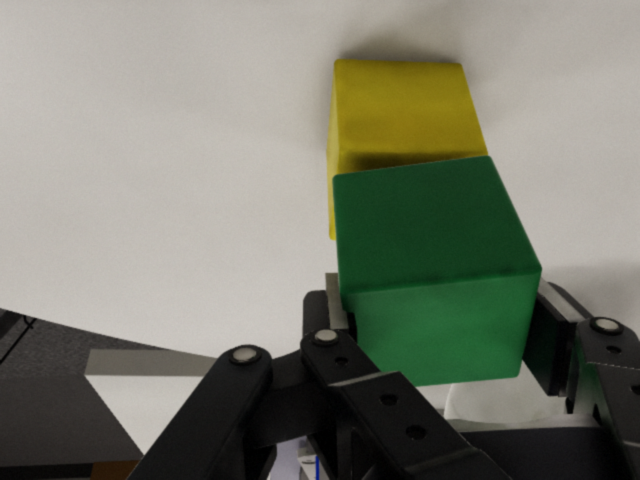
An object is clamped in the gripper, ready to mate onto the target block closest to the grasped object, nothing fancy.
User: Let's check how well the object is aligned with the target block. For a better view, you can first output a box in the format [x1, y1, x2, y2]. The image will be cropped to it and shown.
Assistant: [200, 90, 510, 400]
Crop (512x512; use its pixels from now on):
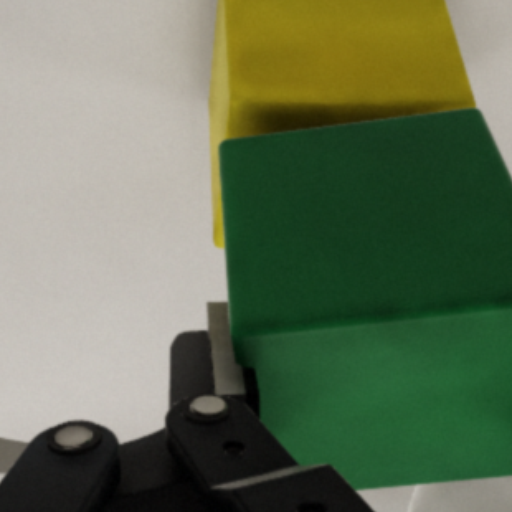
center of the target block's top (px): (333, 186)
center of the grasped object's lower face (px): (349, 216)
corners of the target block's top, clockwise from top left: (230, 100), (480, 106), (416, 255), (213, 251)
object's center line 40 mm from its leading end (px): (384, 367)
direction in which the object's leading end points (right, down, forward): [-0.02, -0.68, 0.73]
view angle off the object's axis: 42°
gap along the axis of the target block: 9 mm
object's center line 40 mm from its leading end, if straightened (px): (376, 389)
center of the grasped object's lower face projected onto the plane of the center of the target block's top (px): (344, 182)
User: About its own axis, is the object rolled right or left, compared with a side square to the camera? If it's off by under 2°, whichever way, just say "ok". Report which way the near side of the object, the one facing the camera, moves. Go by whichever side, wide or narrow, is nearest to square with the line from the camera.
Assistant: right
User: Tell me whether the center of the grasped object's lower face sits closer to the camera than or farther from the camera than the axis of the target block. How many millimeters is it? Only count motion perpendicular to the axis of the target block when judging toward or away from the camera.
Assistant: closer, 1 mm
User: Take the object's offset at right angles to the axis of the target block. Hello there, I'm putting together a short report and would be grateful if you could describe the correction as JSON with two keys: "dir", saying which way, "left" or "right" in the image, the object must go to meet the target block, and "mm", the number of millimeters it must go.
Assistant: {"dir": "left", "mm": 2}
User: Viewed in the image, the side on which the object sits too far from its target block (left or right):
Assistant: Right
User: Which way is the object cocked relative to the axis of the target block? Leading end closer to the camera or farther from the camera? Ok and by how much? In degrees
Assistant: farther, 10°
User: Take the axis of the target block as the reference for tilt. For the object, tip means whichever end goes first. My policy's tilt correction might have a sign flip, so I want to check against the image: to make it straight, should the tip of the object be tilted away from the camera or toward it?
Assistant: The tip should be tilted toward the camera.
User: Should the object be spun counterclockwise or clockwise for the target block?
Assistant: Clockwise
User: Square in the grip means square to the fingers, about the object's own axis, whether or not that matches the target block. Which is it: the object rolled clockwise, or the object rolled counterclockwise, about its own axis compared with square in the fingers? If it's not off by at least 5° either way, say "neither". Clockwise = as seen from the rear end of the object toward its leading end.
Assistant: counterclockwise
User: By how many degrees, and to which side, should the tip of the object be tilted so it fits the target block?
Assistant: 3° to the right
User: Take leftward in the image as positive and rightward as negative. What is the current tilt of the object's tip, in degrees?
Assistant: 3°
